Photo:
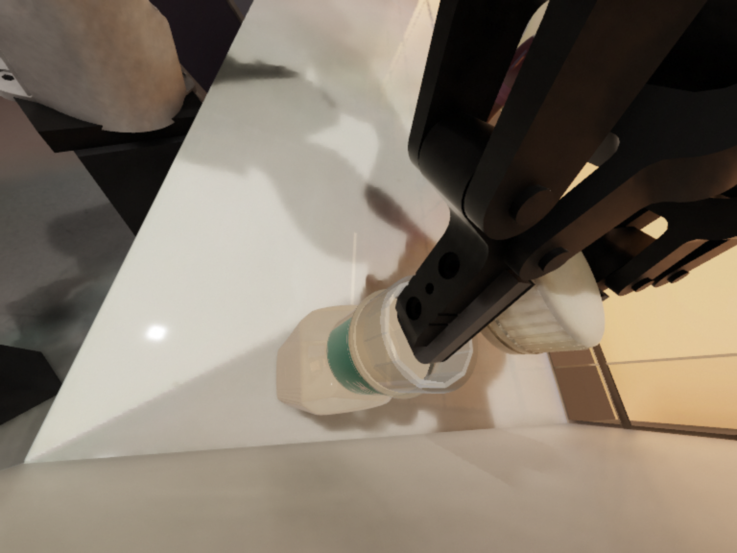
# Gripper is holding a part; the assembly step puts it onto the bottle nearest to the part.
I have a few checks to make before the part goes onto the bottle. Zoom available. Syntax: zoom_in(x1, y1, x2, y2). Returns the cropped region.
zoom_in(210, 170, 540, 500)
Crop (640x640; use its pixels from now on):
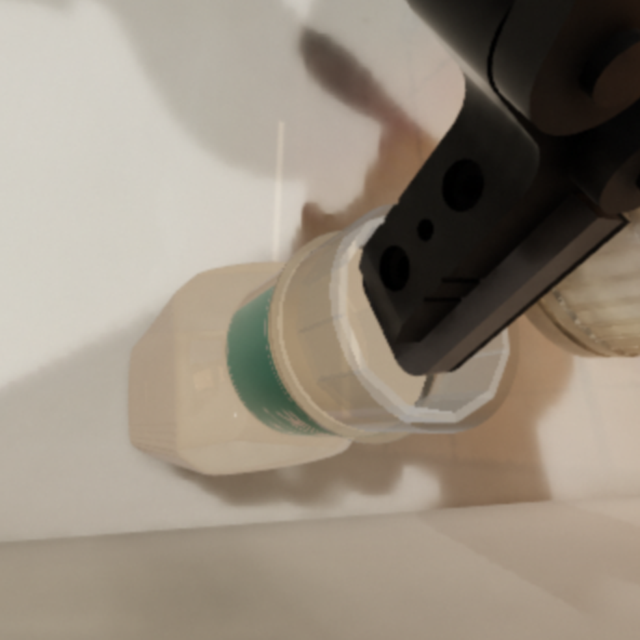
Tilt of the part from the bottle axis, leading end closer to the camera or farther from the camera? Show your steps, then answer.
If it were straight, the part would be seen about 57° from end-on
It's seen about 62° from end-on
Its back end leans 62 - 57 = 5° farther from the camera, so its leading end points closer to the camera
=> closer
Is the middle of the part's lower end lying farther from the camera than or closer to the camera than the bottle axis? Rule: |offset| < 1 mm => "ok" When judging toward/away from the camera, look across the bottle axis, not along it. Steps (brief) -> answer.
Leading end at (561, 233), bottle at (429, 307)
Gap along the axis ≈ 13.6 mm
Pushed straight on, it lands at (501, 256)
Its miss has a component of 85.6 px farther from the camera
Scale that way ≈ 3.93 px/mm
Offset = 85.6 / 3.93 = 21.8 mm
=> farther
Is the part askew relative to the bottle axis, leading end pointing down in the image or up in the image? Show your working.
Leading end at (561, 233)
10 mm back along its center line: (623, 216)
If it were straight, that would be at (617, 211)
The difference has a component of 6.5 px down in the image
At about 6.77 px/mm, that's 6.5 / 6.77 = 1.0 mm
Its back end leans asin(1.0 / 10) = 6° that way, so its leading end points up in the image
=> up
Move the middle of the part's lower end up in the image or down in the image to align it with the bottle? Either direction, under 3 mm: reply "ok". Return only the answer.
down
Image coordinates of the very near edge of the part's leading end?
(491, 257)
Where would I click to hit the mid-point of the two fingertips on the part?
(504, 303)
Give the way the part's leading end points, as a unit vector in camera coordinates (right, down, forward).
[-0.52, 0.31, 0.80]
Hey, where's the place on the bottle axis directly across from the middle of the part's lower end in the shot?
(489, 288)
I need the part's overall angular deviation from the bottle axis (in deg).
7 degrees
